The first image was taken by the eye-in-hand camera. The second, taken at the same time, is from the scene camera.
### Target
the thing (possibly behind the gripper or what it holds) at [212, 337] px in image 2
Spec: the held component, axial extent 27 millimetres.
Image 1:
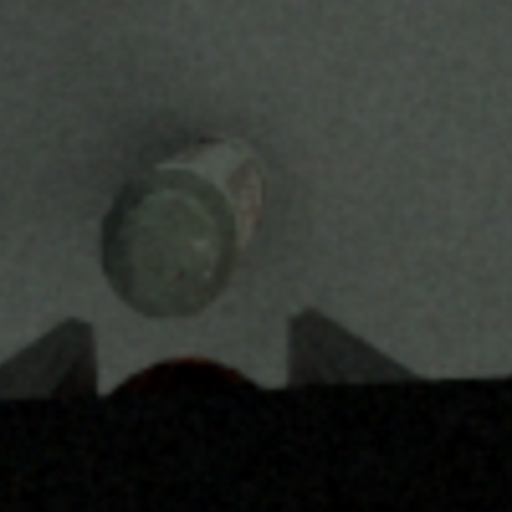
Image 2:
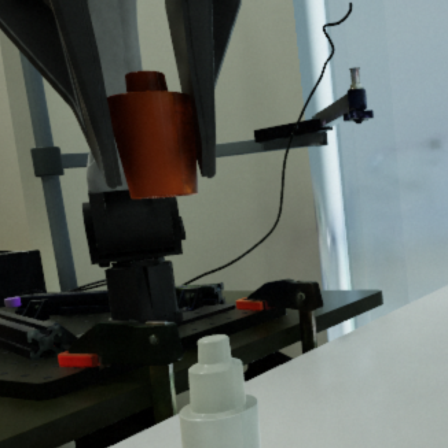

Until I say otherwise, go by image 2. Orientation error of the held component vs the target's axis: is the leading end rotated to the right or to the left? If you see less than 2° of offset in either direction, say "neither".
neither
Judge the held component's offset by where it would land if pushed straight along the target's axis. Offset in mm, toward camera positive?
-12.1 mm
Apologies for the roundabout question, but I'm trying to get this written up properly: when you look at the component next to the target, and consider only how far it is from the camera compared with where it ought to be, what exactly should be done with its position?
Move it closer to the camera
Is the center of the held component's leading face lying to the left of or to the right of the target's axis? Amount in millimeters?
6.5 mm left
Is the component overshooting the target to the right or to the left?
left
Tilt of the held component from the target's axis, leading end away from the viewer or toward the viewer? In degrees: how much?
0°
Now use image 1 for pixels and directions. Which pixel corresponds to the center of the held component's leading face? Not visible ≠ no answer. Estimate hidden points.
(193, 441)
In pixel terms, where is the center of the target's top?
(156, 258)
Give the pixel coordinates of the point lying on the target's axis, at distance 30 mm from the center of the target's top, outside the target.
(135, 292)
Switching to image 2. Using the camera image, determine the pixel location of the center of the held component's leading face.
(165, 196)
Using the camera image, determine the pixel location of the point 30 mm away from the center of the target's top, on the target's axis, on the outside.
(196, 199)
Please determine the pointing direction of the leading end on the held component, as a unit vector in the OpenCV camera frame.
[0.08, 0.99, 0.12]
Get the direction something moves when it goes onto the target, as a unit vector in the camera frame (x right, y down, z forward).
[0.09, 0.99, 0.12]
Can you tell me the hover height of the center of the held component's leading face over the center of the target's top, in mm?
31.5
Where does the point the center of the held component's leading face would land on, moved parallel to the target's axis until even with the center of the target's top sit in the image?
(182, 332)
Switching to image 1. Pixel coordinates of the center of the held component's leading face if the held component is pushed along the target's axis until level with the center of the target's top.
(206, 380)
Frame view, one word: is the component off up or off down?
down
